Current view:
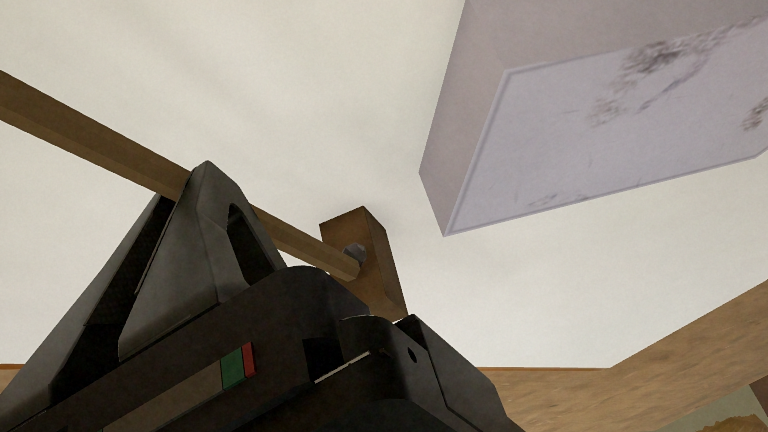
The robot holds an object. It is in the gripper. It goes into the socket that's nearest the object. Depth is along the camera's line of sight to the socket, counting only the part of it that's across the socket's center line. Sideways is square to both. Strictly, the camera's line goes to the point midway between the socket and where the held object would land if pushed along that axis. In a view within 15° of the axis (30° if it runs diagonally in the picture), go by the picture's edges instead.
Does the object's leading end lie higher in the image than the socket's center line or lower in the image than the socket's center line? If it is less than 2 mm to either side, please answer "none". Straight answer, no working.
lower
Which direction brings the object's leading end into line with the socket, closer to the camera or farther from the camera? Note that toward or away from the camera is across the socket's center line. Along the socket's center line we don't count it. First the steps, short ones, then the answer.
Leading end at [349, 269], socket at [353, 256]
Gap along the axis ≈ 6.2 mm
Pushed straight in, it lands at [355, 275]
Its miss has a component of 14.3 px closer to the camera
Scale that way ≈ 2.24 px/mm
Offset = 14.3 / 2.24 = 6.4 mm
Final answer: farther
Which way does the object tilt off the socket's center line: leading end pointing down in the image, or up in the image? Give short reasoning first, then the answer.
Leading end at [349, 269]
50 mm back along its center line: [274, 232]
If it were straight, that would be at [282, 213]
The difference has a component of 19.8 px down in the image
At about 3.27 px/mm, that's 19.8 / 3.27 = 6.1 mm
Its tail end leans asin(6.1 / 50) = 7° that way, so its leading end points up in the image
Final answer: up
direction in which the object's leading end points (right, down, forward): [0.42, 0.30, 0.86]
